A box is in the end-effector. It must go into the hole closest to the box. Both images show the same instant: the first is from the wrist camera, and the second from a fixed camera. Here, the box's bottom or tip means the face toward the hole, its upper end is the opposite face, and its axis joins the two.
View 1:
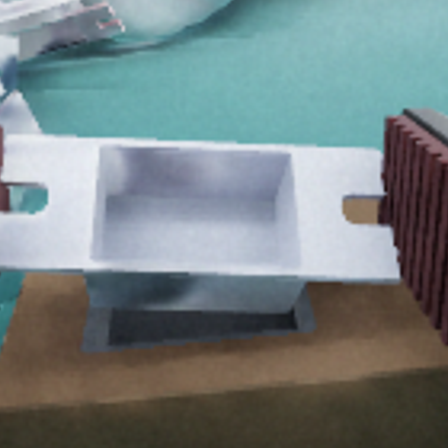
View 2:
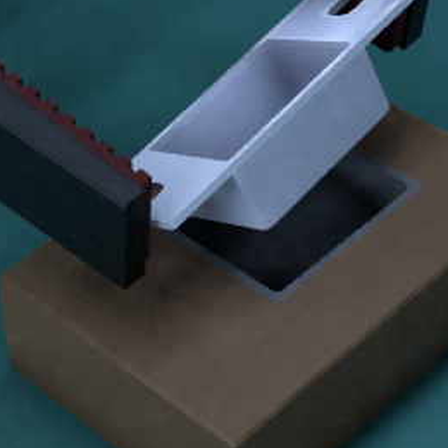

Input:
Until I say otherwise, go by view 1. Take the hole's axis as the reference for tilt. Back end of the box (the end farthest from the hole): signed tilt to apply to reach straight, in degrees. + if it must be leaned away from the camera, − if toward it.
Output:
28°
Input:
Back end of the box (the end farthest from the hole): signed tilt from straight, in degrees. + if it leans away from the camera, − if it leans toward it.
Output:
-28°
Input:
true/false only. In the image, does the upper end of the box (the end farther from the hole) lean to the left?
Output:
false
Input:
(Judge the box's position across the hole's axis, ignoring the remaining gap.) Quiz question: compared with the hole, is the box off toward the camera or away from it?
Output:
Toward it
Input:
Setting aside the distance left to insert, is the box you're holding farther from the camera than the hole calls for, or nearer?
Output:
Nearer
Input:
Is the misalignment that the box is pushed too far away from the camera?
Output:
No
